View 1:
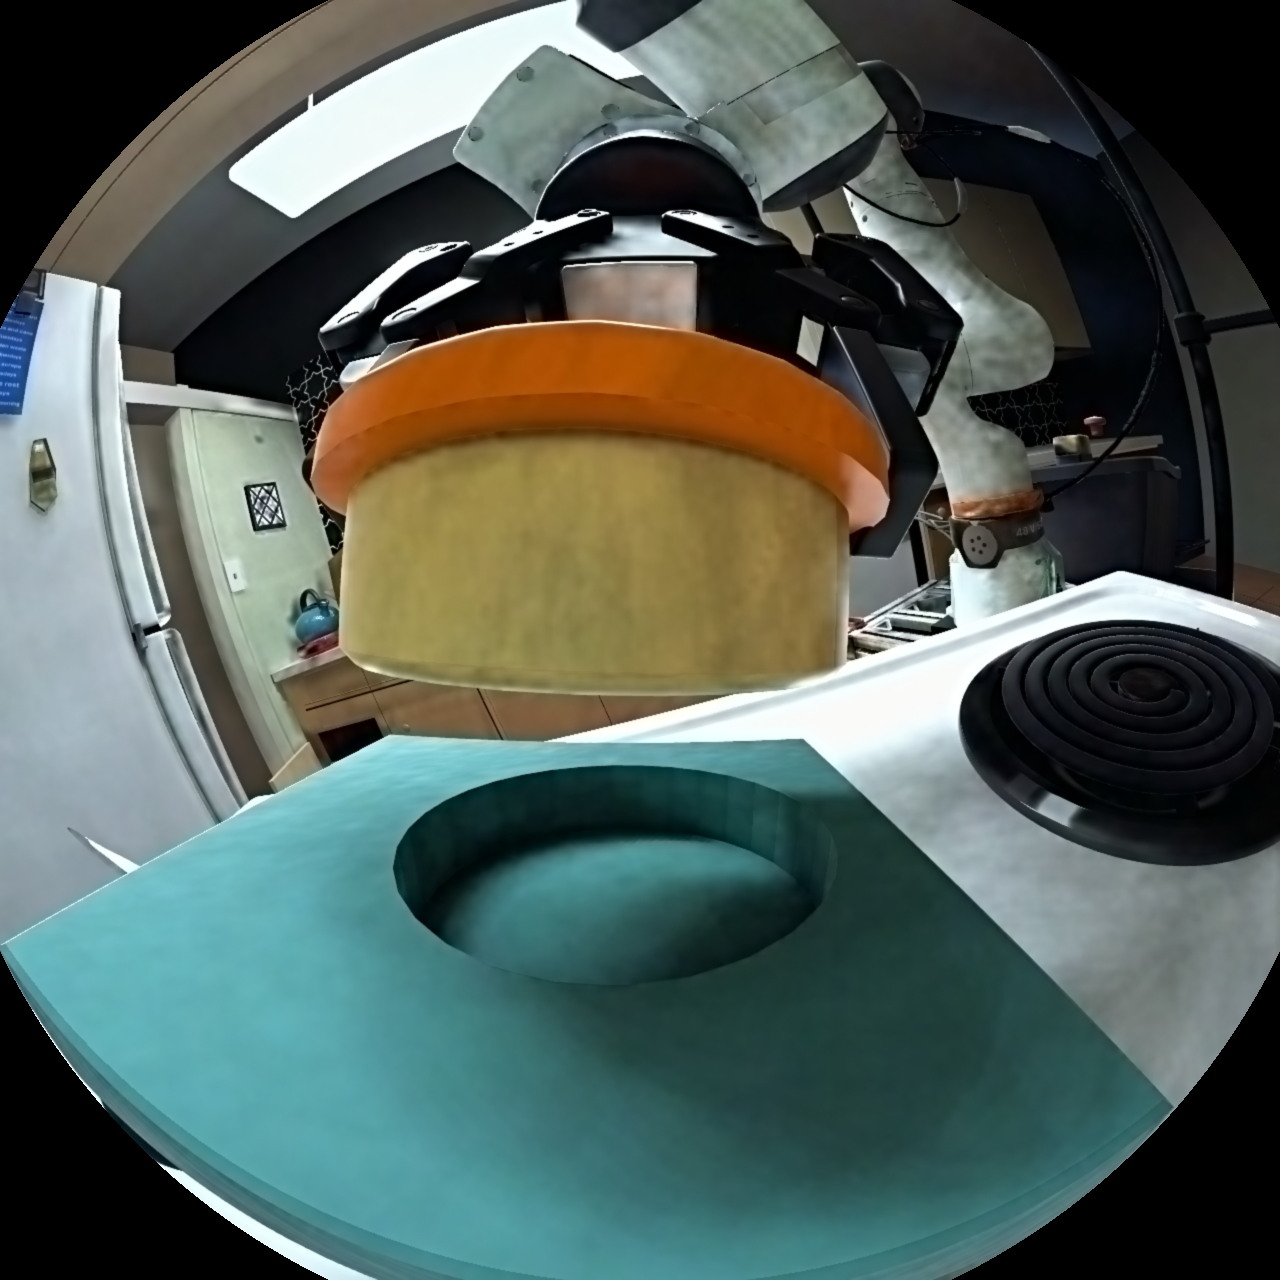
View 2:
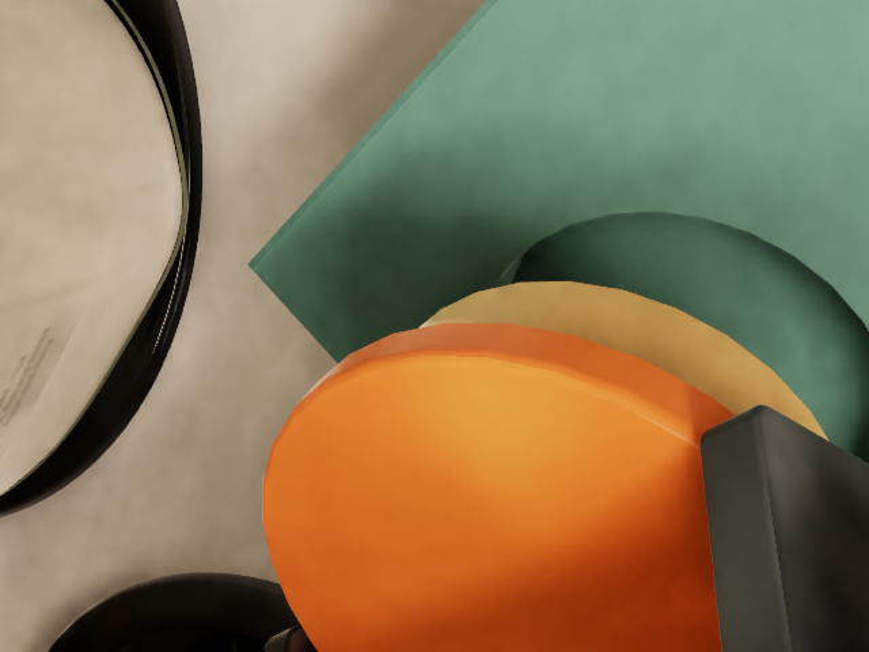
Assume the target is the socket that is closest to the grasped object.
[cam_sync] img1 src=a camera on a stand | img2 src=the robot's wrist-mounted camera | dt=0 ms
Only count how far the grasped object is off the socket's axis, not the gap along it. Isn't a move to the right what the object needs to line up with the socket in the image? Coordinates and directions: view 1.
Yes
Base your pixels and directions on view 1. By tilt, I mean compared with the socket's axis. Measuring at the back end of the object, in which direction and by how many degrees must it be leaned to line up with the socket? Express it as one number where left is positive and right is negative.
+3°
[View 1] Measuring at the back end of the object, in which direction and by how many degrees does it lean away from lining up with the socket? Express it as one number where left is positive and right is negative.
-3°
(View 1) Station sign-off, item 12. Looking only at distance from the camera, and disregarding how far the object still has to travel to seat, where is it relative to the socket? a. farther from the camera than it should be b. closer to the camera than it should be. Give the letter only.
b
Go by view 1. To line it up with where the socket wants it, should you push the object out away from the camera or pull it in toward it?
Push out
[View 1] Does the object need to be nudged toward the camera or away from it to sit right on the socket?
Away from it
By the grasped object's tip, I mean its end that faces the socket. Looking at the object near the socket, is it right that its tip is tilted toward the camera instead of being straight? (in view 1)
Yes
